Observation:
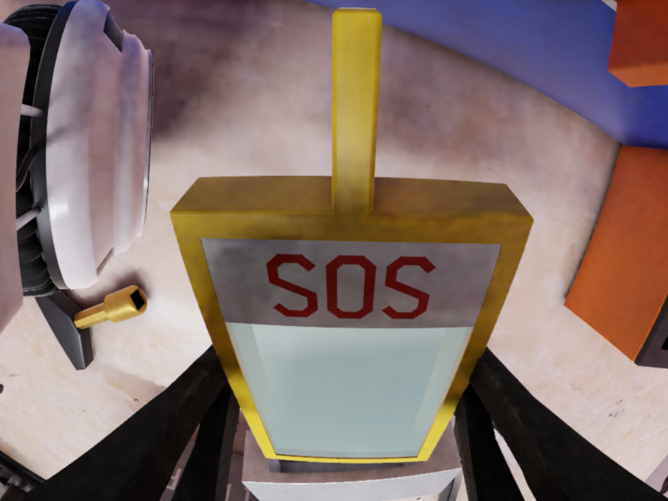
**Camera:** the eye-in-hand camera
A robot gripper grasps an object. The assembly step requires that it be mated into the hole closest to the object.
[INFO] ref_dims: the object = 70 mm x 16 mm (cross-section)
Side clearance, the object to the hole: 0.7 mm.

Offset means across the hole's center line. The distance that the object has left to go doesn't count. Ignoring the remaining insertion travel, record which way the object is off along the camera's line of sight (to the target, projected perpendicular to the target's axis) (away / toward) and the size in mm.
Toward, 4.2 mm
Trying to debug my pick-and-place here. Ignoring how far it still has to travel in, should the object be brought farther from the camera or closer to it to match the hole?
Farther
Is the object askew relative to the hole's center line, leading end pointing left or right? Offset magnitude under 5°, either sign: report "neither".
neither
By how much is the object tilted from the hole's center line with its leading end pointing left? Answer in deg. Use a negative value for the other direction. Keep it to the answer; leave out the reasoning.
0.7
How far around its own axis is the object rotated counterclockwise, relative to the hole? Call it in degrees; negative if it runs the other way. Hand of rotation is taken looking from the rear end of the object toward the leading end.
-4.4
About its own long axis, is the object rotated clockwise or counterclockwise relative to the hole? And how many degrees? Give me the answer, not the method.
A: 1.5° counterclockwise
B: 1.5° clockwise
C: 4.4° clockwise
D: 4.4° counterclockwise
C
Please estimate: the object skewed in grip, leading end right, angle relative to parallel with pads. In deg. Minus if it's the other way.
-0.5
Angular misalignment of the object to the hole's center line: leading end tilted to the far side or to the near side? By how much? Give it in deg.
0.6° to the near side
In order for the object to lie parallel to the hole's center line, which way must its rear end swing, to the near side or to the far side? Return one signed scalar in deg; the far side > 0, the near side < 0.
-0.6
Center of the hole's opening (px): [341, 455]
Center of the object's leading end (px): [346, 447]
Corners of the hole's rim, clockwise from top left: [270, 441], [409, 434], [415, 465], [268, 472]
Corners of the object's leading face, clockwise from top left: [269, 426], [424, 429], [428, 461], [264, 458]
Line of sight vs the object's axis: 21.9°
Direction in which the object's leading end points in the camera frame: [-0.02, 0.82, 0.57]
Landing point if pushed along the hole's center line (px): [346, 463]
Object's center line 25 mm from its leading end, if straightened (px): [346, 423]
